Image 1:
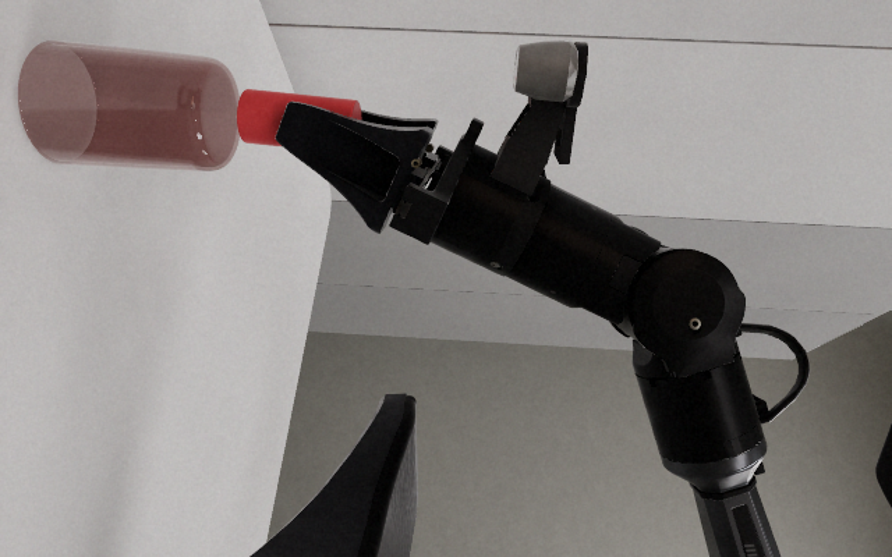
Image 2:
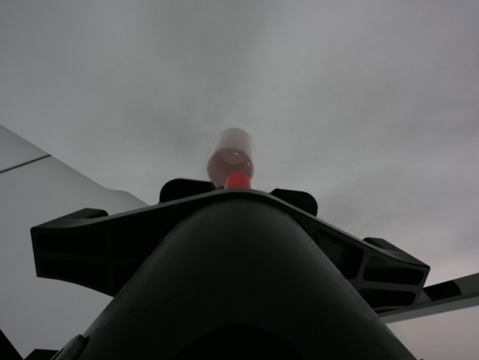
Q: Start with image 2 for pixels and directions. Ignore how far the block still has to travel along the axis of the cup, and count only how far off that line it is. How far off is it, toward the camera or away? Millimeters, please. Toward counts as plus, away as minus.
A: -2.3 mm

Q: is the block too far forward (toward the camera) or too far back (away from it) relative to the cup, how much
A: too far back, 2.3 mm

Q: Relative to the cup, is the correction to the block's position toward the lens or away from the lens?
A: Toward the lens

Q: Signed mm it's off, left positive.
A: -11.3 mm

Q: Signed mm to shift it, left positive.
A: 11.3 mm
